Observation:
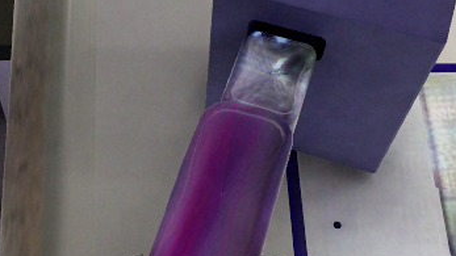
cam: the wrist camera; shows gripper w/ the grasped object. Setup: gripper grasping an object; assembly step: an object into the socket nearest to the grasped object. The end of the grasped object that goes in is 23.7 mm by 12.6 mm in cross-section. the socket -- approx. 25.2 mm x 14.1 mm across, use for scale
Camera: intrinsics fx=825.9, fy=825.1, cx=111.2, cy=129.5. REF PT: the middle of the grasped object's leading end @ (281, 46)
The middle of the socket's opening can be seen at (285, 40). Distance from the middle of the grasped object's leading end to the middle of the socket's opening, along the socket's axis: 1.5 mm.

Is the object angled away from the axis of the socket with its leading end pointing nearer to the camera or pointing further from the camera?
further

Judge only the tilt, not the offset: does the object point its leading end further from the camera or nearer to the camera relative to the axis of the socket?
further

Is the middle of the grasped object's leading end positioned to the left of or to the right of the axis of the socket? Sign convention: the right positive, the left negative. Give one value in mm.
-0.7

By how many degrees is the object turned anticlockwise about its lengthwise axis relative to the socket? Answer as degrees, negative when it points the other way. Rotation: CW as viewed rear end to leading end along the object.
0

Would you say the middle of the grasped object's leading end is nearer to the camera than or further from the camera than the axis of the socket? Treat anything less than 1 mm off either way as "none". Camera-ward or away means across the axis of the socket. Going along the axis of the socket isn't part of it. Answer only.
further
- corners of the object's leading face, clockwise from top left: (250, 26), (317, 43), (311, 66), (246, 49)
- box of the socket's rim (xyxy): [245, 18, 327, 62]
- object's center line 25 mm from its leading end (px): (261, 106)
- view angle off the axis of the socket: 57 degrees
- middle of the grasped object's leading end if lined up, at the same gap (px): (283, 44)
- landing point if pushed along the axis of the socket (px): (282, 42)
